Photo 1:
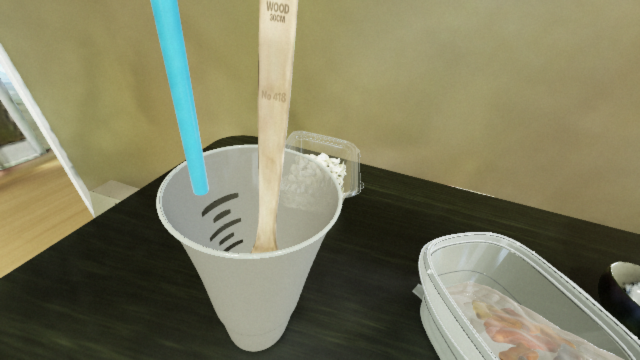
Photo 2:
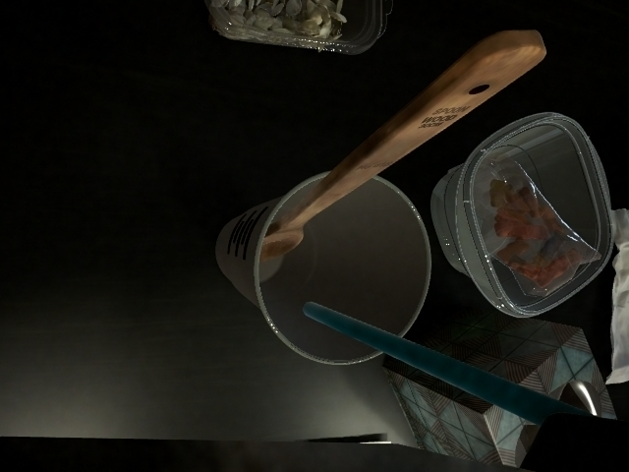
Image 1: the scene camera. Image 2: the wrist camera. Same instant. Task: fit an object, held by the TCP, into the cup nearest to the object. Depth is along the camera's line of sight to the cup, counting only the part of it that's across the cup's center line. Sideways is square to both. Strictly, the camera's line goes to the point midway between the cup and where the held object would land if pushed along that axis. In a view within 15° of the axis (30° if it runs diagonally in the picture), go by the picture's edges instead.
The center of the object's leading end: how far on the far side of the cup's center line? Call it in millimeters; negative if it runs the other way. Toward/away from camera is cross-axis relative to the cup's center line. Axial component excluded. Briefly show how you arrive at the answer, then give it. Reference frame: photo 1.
Photo 1: leading end at (201, 191), cup at (258, 183)
Photo 2: leading end at (309, 308), cup at (350, 267)
Let g be the gap along the axis, d the offset away from photo 1's camera, and s the offset to the right in photo 1
s ≈ -29.1 mm
In photo 1 it looks -3.9 mm out along the axis: 0.79 g + 0.6 d + 0.08 s = -3.9
In photo 2 it looks -15.8 mm out along the axis: 0.48 g - 0.57 d + 0.67 s = -15.8
Solving: g = 1.8 mm, d = -5.0 mm
Answer: -5.0
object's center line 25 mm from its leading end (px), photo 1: (193, 148)
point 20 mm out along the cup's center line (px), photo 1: (258, 153)
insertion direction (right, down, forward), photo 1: [-0.16, 0.80, 0.57]
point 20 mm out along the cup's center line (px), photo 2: (370, 271)
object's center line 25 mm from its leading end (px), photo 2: (332, 318)
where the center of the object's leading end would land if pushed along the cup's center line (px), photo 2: (307, 308)
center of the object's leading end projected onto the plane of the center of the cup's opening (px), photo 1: (202, 194)
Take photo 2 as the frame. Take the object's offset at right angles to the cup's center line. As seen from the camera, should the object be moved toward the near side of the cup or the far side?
far
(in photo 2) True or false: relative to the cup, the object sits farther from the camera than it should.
False
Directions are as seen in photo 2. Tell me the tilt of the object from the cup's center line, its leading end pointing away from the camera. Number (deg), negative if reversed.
-1
